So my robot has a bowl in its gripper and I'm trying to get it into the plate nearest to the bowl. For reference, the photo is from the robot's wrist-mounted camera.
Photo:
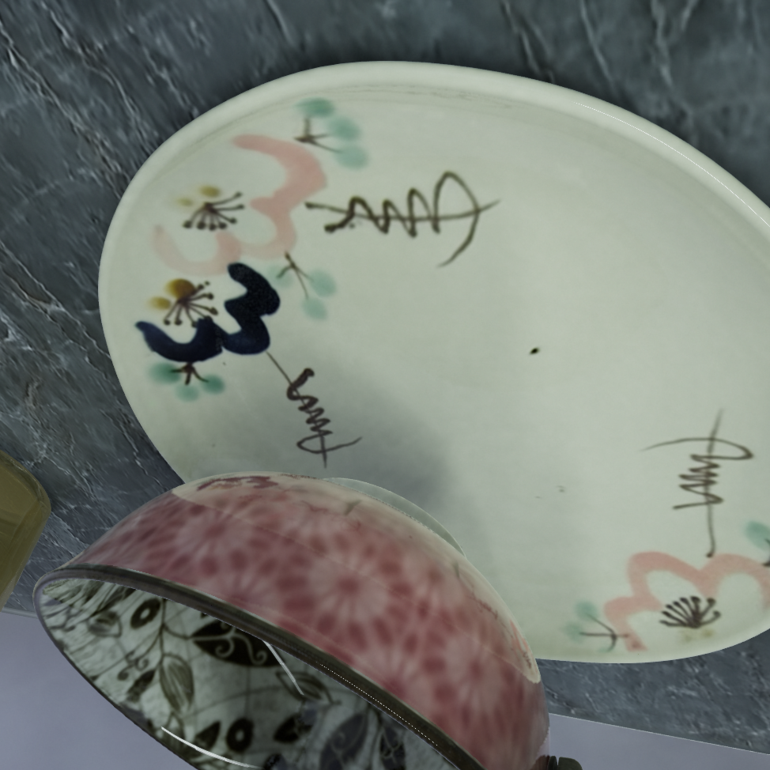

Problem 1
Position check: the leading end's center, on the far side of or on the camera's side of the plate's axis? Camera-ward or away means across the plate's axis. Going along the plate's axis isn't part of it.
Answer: Far side
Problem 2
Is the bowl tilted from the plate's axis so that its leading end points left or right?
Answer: Right
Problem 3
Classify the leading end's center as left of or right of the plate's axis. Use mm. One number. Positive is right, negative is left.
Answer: -3.6
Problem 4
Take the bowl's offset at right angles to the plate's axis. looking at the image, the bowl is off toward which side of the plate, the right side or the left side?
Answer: the left side
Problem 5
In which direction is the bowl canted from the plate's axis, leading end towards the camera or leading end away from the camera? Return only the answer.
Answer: Towards
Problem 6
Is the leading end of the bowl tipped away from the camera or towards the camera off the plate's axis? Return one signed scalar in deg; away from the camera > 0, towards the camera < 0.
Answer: -4
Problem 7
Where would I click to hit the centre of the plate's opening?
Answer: (437, 445)
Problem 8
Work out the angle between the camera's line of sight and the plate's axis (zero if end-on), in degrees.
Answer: 51
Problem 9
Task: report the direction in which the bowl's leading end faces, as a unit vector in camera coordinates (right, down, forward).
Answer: [0.43, -0.69, 0.58]
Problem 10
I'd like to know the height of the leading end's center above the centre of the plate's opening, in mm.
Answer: 28.0
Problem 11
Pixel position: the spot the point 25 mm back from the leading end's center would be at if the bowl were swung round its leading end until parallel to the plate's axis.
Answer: (345, 626)
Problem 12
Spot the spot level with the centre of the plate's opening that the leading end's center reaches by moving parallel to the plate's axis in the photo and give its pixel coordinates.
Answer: (417, 457)
